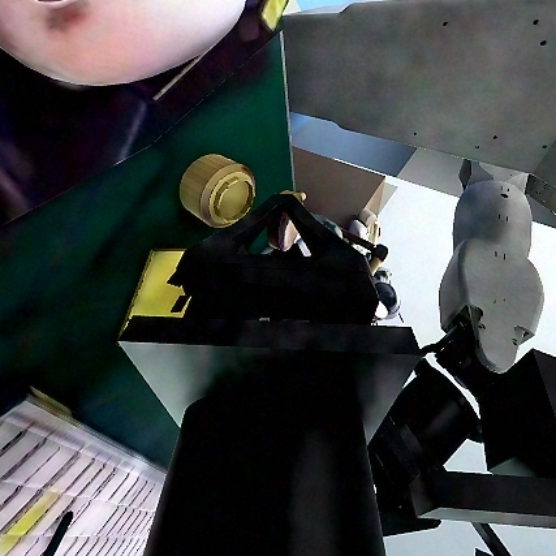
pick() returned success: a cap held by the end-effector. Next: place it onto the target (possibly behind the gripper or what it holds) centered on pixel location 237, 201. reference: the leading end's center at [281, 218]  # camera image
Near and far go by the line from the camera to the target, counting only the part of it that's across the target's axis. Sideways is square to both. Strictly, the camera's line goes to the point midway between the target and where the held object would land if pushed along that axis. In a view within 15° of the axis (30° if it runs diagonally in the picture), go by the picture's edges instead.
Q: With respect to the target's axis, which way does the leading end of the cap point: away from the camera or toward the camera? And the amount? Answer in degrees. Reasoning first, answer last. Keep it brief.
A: If it were straight, the cap would be seen about 60° from end-on
It's seen about 67° from end-on
Its back end leans 67 - 60 = 7° away from the camera, so its leading end points toward the camera
So: Toward, 7°
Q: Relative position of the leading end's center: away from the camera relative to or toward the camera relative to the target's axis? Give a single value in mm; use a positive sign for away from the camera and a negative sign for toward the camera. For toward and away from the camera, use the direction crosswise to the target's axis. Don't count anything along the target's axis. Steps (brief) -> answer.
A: Leading end at [281, 218], target at [237, 201]
Gap along the axis ≈ 30.7 mm
Pushed straight on, it lands at [250, 201]
Its miss has a component of 11.6 px away from the camera
Scale that way ≈ 0.86 px/mm
Offset = 11.6 / 0.86 = 13.5 mm
So: 13.5
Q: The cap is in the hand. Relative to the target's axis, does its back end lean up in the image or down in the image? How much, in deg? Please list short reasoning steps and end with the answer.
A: Leading end at [281, 218]
10 mm back along its center line: [294, 222]
If it were straight, that would be at [292, 225]
The difference has a component of 3.2 px up in the image
At about 1.49 px/mm, that's 3.2 / 1.49 = 2.1 mm
Its back end leans asin(2.1 / 10) = 12° that way, so its leading end points down in the image
So: Up, 12°
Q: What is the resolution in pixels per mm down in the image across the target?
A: 1.4
